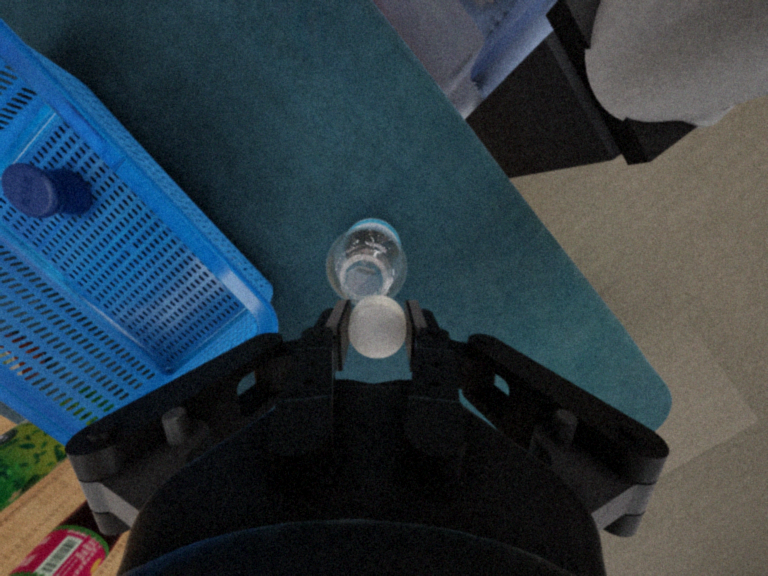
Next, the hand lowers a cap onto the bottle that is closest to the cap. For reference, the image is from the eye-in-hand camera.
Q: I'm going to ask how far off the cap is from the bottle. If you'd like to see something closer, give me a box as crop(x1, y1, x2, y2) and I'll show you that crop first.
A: crop(310, 230, 450, 370)
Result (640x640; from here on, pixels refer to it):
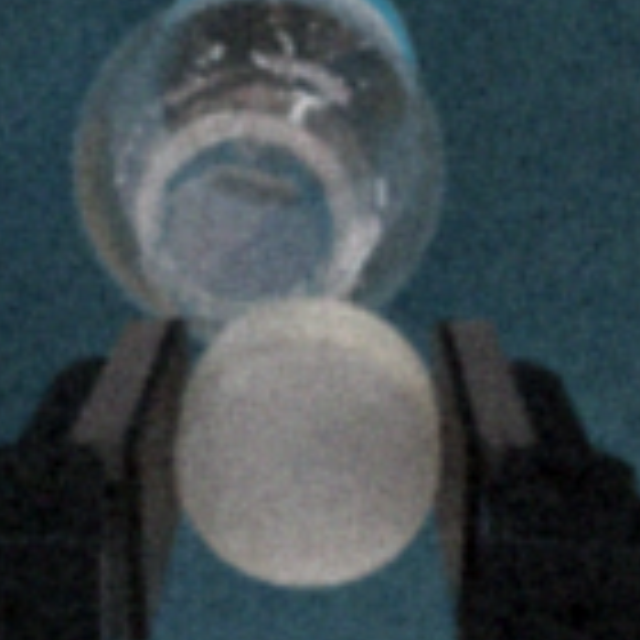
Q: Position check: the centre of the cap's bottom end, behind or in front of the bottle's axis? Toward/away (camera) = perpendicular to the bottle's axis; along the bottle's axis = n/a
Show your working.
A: Leading end at (310, 420), bottle at (237, 257)
Gap along the axis ≈ 14.8 mm
Pushed straight on, it lands at (313, 373)
Its miss has a component of 103.6 px away from the viewer
Scale that way ≈ 7.15 px/mm
Offset = 103.6 / 7.15 = 14.5 mm
Answer: behind
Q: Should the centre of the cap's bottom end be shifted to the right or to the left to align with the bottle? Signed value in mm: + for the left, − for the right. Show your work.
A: Leading end at (310, 420), bottle at (237, 257)
Gap along the axis ≈ 14.8 mm
Pushed straight on, it lands at (313, 373)
Its miss has a component of 91.9 px to the right
Scale that way ≈ 7.62 px/mm
Offset = 91.9 / 7.62 = 12.1 mm
Answer: 12.1
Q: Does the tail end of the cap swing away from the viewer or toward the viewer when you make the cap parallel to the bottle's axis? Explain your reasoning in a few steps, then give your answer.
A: Leading end at (310, 420)
10 mm back along its center line: (308, 446)
If it were straight, that would be at (308, 456)
The difference has a component of 9.6 px toward the viewer
At about 7.94 px/mm, that's 9.6 / 7.94 = 1.2 mm
Its tail end leans asin(1.2 / 10) = 7° that way, so its leading end points away from the viewer
Answer: away
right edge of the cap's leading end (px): (434, 438)
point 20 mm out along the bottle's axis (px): (223, 309)
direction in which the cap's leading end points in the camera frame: [0.00, -0.18, 0.98]
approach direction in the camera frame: [0.00, -0.30, 0.95]
